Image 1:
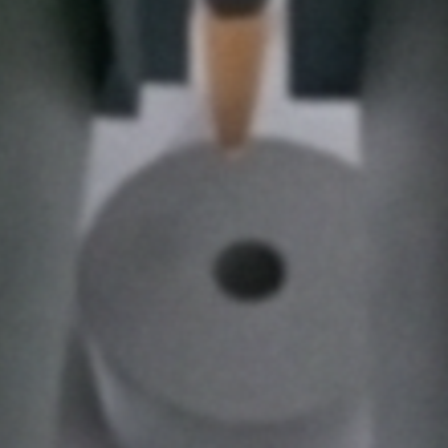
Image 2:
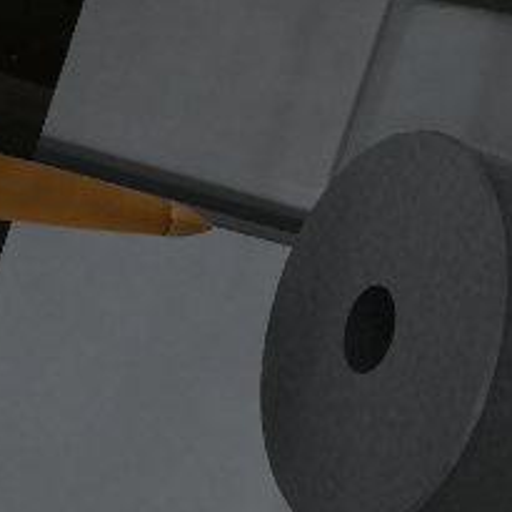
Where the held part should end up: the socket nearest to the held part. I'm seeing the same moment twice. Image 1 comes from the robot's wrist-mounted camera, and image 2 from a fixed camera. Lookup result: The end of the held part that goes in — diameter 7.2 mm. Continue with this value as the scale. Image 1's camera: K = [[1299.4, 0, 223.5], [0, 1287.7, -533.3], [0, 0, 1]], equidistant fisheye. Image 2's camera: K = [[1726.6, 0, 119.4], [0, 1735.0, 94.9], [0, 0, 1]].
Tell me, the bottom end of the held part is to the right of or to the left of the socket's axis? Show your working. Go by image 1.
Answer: Leading end at [231, 157], socket at [249, 271]
Gap along the axis ≈ 19.2 mm
Pushed straight in, it lands at [231, 223]
Its miss has a component of 19.5 px to the left
Scale that way ≈ 7.32 px/mm
Offset = 19.5 / 7.32 = 2.7 mm
Answer: Left
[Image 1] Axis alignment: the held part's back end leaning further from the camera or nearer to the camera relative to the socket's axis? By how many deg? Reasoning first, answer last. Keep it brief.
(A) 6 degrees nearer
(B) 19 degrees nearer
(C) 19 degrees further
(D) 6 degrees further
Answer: Leading end at [231, 157]
30 mm back along its center line: [235, 48]
If it were straight, that would be at [232, 26]
The difference has a component of 20.9 px nearer to the camera
At about 7.09 px/mm, that's 20.9 / 7.09 = 2.9 mm
Its back end leans asin(2.9 / 30) = 6° that way, so its leading end points further from the camera
Answer: A
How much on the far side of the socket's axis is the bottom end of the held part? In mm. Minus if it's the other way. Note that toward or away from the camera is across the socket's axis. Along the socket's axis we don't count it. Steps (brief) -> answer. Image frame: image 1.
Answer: Image 1: leading end at [231, 157], socket at [249, 271]
Image 2: leading end at [214, 227], socket at [369, 329]
Let g be the gap along the axis, d the offset away from image 1's camera, and s the offset to the right in image 1
s ≈ -2.7 mm
In image 1 it looks 15.2 mm out along the axis: 0.43 g + 0.9 d + 0.02 s = 15.2
In image 2 it looks 19.2 mm out along the axis: 0.85 g + 0.21 d - 0.49 s = 19.2
Solving: g = 19.1 mm, d = 7.8 mm
Answer: 7.8
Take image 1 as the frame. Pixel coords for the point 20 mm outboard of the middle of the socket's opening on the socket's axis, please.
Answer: [251, 206]
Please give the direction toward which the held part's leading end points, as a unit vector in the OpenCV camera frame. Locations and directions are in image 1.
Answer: [-0.01, 0.82, 0.57]
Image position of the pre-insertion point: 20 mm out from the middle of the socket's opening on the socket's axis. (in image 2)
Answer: [215, 286]
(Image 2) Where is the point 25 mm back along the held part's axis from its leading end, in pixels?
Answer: [9, 188]
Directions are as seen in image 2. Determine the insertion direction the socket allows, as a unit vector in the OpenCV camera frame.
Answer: [0.88, 0.28, 0.38]
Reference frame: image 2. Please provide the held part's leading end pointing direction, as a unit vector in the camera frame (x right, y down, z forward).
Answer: [0.88, 0.20, 0.43]
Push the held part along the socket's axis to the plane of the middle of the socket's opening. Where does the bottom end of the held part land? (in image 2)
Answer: [357, 270]
